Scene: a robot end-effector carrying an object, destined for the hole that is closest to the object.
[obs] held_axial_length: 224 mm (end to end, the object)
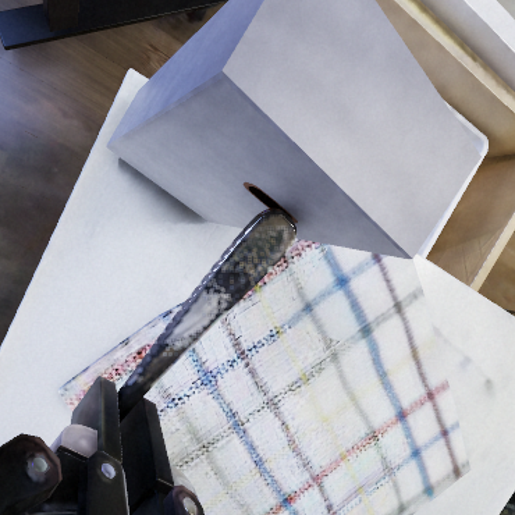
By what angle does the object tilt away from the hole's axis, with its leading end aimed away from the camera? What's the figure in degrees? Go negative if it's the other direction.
-4
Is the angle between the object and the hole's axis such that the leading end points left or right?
right
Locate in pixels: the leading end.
(288,216)
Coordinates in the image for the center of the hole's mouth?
(270,203)
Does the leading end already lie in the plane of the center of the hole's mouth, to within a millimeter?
yes
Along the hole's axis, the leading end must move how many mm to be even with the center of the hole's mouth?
0.9 mm
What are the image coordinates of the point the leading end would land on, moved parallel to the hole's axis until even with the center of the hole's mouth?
(289,213)
